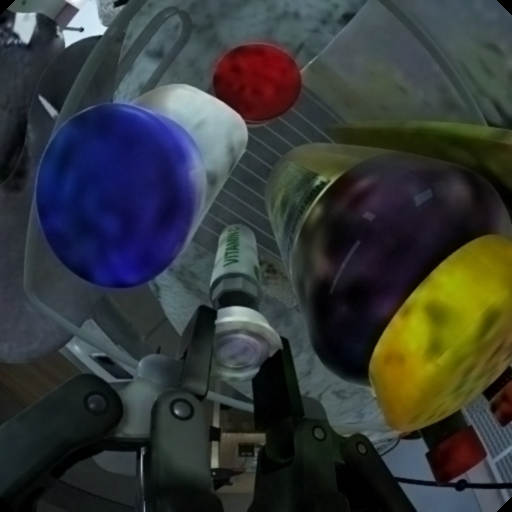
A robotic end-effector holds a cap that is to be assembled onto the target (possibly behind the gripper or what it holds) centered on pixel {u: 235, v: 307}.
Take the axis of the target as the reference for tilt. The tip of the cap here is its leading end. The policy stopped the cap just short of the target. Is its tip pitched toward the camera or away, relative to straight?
Its tip is pitched away from the camera.
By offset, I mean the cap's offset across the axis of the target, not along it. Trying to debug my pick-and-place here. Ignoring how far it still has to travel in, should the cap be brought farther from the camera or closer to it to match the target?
Farther
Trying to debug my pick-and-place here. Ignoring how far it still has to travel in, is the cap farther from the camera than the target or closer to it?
Closer
